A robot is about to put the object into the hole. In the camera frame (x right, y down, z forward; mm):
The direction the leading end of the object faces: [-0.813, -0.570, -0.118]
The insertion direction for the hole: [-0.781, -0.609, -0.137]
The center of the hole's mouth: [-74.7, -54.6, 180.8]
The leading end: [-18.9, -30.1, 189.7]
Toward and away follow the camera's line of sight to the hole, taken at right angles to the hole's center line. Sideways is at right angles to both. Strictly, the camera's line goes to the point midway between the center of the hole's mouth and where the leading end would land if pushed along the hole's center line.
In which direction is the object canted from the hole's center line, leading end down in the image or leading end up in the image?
down

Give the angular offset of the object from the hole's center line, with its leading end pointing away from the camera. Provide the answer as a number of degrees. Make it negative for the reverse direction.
1.0

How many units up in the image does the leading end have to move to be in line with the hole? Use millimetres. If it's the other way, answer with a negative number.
-15
